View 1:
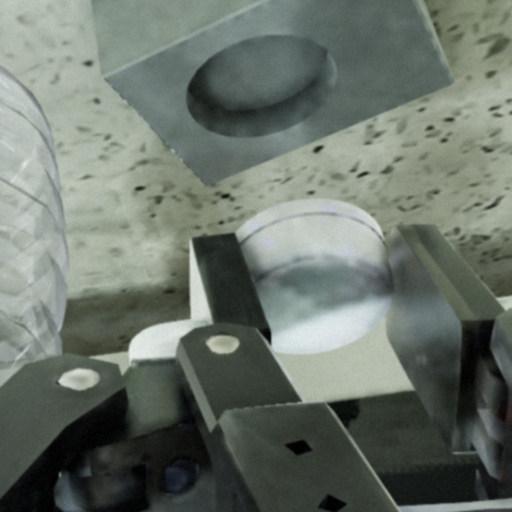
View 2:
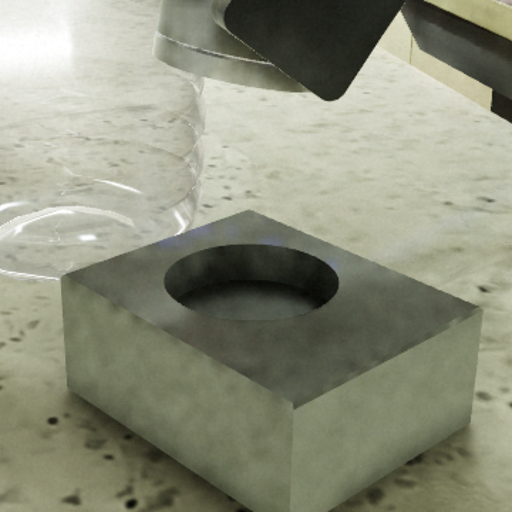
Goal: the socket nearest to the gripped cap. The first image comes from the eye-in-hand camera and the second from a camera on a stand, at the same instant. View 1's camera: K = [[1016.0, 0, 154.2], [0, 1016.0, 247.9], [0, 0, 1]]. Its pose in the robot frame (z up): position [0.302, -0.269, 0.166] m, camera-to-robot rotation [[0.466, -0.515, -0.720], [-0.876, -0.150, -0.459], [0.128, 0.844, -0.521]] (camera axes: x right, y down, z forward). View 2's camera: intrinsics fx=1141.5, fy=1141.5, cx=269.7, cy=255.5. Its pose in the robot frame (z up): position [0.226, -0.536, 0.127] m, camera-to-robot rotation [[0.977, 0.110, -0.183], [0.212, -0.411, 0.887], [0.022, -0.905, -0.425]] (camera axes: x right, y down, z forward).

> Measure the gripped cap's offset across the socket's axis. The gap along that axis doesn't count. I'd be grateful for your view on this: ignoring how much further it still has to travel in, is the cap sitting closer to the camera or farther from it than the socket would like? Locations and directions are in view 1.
farther

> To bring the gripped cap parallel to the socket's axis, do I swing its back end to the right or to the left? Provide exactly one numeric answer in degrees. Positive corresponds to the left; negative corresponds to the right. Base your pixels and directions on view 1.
0

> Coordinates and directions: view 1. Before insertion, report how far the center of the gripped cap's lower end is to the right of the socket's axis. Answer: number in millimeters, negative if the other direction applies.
0

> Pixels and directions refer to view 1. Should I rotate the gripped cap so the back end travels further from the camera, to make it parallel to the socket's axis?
yes

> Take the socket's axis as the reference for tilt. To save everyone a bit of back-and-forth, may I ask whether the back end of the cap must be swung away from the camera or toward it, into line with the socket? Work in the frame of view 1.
Away
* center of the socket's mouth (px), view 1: (261, 89)
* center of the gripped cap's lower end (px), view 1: (302, 255)
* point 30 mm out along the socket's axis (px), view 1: (292, 221)
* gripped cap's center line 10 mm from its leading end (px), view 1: (313, 299)
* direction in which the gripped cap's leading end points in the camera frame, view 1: [-0.08, -0.73, 0.68]
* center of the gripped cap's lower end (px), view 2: (243, 72)
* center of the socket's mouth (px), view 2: (251, 279)
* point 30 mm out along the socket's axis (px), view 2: (254, 106)
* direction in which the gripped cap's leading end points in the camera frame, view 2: [-0.20, 0.92, 0.33]
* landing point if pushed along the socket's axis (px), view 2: (241, 282)
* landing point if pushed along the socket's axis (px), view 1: (263, 95)
